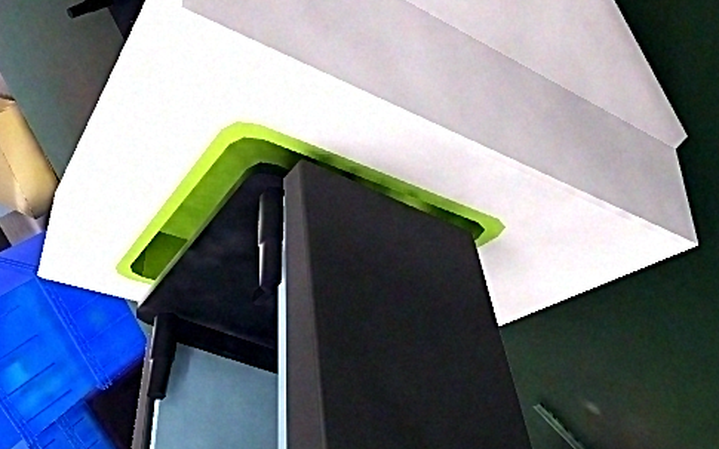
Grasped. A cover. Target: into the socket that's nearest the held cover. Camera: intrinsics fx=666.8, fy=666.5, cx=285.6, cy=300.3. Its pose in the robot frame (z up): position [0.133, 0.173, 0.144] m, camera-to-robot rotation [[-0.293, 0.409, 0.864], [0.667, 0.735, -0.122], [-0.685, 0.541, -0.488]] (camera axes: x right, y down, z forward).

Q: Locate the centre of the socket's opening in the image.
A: (293, 252)
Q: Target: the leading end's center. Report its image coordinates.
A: (292, 282)
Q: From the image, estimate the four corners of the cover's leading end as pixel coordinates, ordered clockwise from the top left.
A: (257, 151), (475, 256), (315, 366), (132, 305)
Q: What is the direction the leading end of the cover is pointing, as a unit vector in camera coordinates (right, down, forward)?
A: [0.03, -0.83, 0.56]
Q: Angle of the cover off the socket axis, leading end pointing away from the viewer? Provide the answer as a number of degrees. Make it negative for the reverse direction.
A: 10
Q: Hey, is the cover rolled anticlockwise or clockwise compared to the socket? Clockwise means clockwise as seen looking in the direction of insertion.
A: clockwise
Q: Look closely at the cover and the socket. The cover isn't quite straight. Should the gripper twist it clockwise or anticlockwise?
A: anticlockwise
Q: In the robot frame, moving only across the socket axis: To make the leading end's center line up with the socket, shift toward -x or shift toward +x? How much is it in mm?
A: +x, 0.2 mm
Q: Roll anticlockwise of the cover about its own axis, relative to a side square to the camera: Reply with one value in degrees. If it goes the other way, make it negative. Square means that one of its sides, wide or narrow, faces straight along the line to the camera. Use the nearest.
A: -32
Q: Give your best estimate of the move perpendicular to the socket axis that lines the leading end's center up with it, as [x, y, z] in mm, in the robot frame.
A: [0.2, -0.1, 0.1]
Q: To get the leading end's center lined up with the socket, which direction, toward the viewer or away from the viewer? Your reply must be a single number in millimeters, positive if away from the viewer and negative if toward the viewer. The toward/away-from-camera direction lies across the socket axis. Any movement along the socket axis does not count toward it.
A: 0.1
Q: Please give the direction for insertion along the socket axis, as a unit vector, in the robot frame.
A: [-0.03, -0.69, -0.72]
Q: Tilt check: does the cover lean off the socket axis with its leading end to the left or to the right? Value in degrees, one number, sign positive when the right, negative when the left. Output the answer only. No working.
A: -1
